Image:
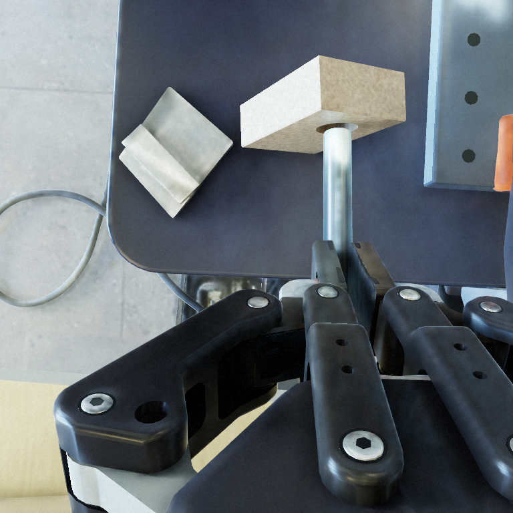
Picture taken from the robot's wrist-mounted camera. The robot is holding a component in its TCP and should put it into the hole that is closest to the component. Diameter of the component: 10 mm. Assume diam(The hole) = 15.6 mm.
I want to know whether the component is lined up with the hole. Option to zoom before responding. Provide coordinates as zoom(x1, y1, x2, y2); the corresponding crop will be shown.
zoom(260, 100, 420, 260)
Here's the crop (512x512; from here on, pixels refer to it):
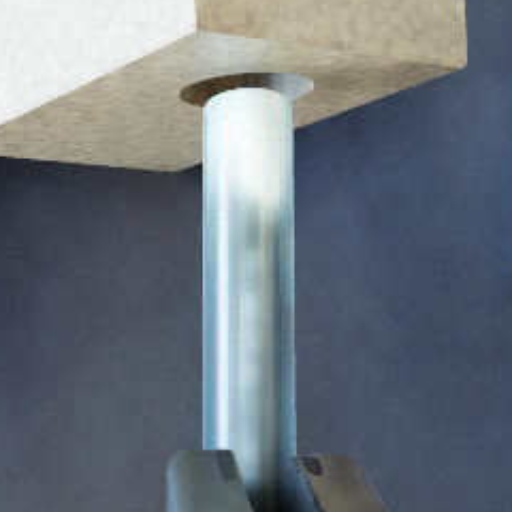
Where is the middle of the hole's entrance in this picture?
[246, 91]
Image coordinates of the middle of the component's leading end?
[247, 105]
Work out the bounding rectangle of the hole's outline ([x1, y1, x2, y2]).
[178, 72, 313, 108]
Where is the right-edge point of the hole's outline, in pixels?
[314, 85]
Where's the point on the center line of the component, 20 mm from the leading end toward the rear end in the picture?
[248, 273]
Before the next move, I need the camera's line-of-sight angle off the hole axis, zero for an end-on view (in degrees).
75
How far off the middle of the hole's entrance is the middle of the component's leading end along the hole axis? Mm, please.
3.0 mm
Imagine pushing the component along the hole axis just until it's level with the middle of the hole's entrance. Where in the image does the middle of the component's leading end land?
[246, 78]
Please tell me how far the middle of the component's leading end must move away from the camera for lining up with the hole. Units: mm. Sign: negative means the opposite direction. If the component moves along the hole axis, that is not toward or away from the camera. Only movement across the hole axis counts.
5.3
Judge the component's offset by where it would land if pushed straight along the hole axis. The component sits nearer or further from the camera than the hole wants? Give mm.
Nearer, 5.3 mm.
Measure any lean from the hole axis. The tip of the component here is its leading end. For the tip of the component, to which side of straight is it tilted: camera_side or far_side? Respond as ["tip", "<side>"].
["tip", "far_side"]
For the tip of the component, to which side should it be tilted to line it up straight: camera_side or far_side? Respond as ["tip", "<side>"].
["tip", "camera_side"]
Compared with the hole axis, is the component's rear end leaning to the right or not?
no
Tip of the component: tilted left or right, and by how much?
Right by 2°
